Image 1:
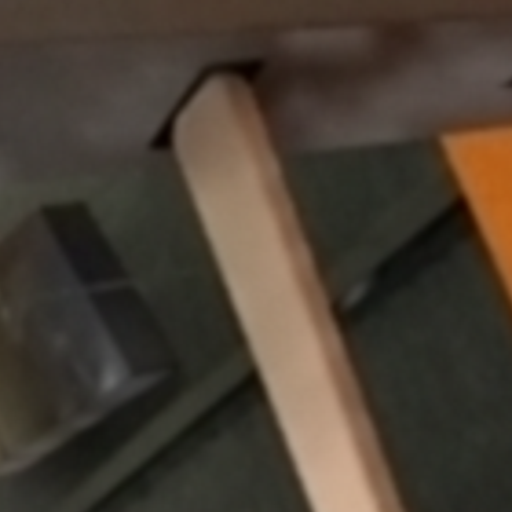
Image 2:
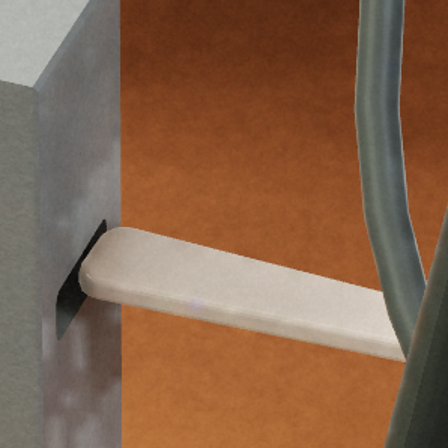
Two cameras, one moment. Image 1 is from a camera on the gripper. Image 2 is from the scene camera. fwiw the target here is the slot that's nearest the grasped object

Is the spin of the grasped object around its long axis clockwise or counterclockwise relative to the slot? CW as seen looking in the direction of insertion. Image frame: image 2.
clockwise

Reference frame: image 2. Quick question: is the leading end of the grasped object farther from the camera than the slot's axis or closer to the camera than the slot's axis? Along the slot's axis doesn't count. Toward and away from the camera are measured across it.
farther

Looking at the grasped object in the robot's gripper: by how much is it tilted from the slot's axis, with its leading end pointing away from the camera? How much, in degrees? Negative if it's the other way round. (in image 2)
1
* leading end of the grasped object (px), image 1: (202, 95)
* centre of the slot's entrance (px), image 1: (205, 106)
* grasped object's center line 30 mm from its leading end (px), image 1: (309, 382)
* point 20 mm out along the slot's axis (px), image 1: (277, 285)
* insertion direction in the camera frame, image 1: [-0.33, -0.79, 0.51]
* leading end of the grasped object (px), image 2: (90, 257)
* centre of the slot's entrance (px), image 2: (81, 279)
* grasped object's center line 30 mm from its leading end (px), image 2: (336, 314)
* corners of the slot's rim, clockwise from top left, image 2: (106, 214), (106, 263), (56, 346), (55, 295)
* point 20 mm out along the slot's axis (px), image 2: (245, 318)
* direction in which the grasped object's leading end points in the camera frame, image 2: [-0.91, -0.22, 0.36]
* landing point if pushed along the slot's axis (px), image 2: (89, 257)
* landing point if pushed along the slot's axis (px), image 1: (202, 93)

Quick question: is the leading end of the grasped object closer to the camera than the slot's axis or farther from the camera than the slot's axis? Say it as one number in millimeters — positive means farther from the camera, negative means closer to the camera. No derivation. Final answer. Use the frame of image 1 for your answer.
-3

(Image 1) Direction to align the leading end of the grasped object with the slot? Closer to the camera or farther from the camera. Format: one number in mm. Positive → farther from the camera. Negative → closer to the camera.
3

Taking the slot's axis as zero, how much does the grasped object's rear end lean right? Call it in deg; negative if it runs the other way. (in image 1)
-1
